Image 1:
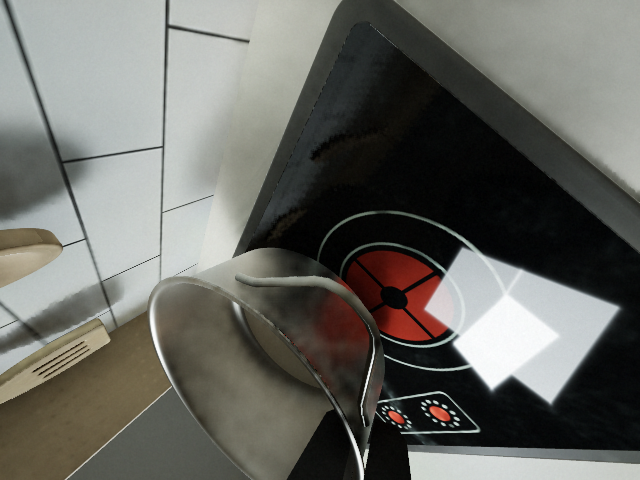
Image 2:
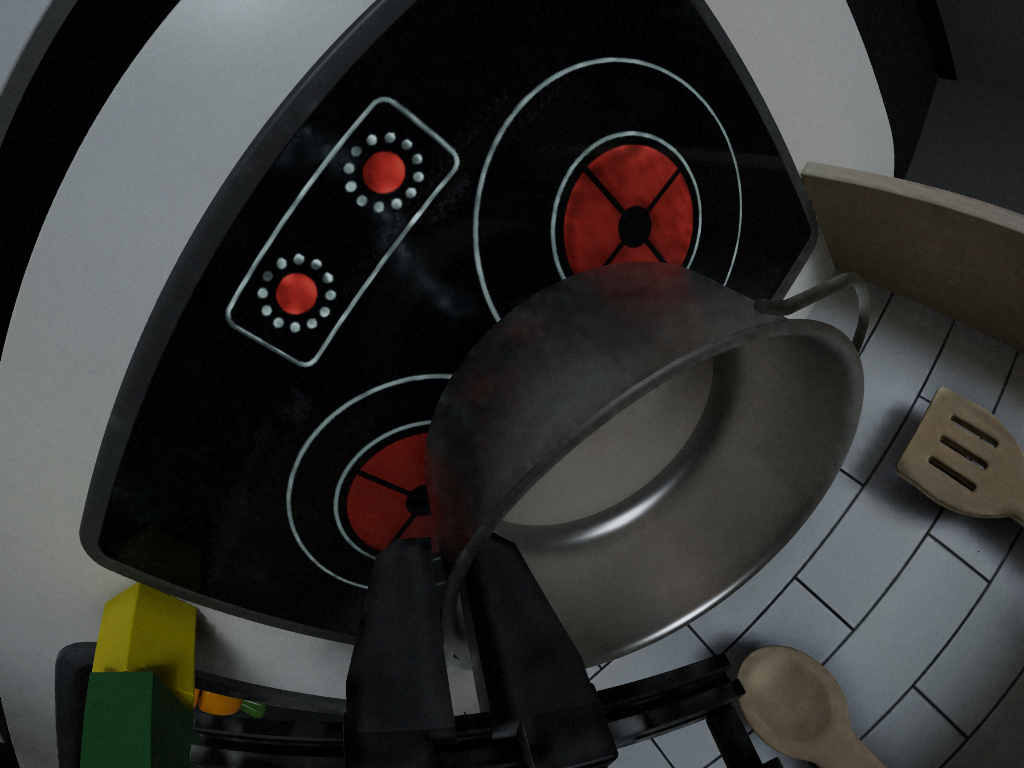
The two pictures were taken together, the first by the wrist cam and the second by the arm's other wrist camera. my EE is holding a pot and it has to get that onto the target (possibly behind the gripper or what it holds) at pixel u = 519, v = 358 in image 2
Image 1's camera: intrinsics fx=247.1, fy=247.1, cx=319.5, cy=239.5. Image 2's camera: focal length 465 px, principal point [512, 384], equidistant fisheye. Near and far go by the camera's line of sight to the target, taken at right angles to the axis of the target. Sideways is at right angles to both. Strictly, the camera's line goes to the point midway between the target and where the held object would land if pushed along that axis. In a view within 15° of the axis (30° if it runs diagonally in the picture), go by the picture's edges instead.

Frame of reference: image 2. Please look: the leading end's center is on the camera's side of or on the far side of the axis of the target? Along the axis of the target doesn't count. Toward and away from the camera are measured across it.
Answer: Far side
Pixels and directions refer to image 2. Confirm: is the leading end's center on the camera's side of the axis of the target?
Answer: No
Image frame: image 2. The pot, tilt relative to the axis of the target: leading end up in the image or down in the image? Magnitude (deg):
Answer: Up, 8 deg
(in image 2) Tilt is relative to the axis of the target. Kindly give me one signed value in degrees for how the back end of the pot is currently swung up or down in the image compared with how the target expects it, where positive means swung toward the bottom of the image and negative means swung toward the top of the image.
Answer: +8°
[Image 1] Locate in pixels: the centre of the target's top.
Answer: [341, 337]
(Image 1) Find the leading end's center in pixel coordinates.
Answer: [298, 327]
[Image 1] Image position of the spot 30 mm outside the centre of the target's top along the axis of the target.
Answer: [315, 375]
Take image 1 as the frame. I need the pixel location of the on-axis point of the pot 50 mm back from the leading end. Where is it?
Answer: [236, 397]
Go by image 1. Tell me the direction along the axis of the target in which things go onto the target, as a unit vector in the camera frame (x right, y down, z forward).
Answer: [0.55, -0.44, 0.71]
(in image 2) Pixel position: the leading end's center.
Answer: [596, 423]
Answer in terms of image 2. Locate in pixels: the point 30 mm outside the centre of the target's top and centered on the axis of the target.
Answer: [568, 403]
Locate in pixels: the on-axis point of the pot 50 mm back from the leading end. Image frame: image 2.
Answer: [687, 544]
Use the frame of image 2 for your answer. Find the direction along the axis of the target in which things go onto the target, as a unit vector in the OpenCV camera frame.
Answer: [-0.41, -0.42, 0.81]
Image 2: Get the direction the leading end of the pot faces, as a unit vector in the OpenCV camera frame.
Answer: [-0.33, -0.54, 0.78]
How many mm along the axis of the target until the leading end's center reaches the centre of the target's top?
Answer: 18 mm
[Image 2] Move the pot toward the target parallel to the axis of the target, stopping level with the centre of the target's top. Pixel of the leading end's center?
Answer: [567, 397]
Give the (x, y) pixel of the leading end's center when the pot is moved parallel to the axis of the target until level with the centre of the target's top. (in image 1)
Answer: [315, 308]
